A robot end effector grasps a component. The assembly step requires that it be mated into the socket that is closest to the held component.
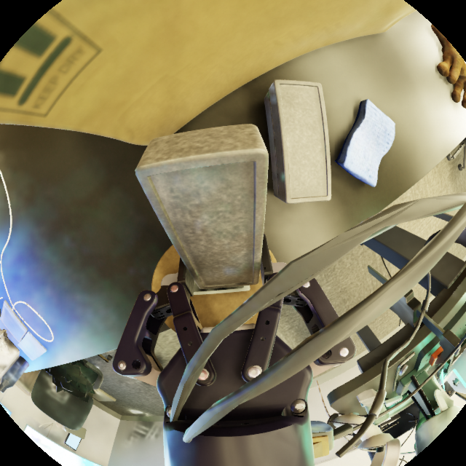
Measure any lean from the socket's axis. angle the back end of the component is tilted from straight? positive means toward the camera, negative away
+4°
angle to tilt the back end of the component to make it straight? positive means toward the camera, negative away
-4°
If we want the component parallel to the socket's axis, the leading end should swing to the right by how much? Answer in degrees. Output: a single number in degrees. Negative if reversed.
-2
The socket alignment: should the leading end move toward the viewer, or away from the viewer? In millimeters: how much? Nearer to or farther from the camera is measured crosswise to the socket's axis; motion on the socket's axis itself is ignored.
away, 3.4 mm
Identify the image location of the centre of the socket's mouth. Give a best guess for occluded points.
(213, 276)
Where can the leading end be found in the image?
(228, 273)
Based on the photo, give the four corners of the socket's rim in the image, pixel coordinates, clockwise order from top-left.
(186, 265), (240, 260), (243, 288), (184, 292)
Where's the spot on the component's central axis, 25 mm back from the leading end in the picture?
(225, 260)
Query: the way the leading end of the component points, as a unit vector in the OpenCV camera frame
[0.08, 0.59, 0.81]
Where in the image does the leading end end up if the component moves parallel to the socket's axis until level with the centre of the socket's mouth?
(228, 276)
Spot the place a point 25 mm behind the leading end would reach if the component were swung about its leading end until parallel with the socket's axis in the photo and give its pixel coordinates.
(225, 258)
